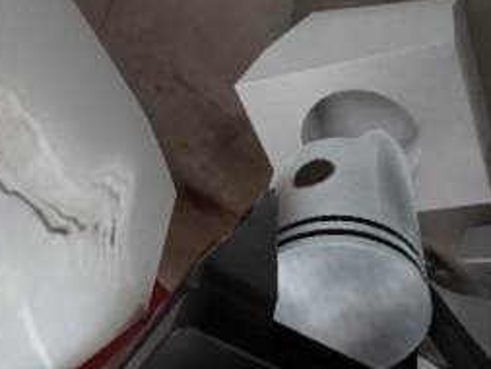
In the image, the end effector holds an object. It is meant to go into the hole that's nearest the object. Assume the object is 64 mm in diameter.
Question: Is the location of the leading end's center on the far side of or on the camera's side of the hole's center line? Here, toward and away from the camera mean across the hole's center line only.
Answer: Camera's side
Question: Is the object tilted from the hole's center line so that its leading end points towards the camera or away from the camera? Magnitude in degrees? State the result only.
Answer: 6 degrees away
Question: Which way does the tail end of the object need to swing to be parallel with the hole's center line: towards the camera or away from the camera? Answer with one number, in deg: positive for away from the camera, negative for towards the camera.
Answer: 6
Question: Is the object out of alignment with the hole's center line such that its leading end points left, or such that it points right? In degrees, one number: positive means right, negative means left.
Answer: -8
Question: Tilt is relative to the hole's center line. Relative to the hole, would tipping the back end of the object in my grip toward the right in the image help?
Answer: No
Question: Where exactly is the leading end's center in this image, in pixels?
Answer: [342, 176]
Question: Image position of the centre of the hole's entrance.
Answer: [360, 142]
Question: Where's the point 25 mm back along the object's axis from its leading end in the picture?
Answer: [340, 212]
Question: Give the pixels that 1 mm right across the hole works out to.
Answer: 1.8
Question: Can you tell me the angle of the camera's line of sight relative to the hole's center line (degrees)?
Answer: 37
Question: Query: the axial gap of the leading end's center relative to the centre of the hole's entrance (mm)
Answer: 37.3
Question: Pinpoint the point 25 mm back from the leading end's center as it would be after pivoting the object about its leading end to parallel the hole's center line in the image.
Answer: [331, 214]
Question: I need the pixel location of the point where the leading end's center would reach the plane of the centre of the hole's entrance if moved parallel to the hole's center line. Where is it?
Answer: [355, 132]
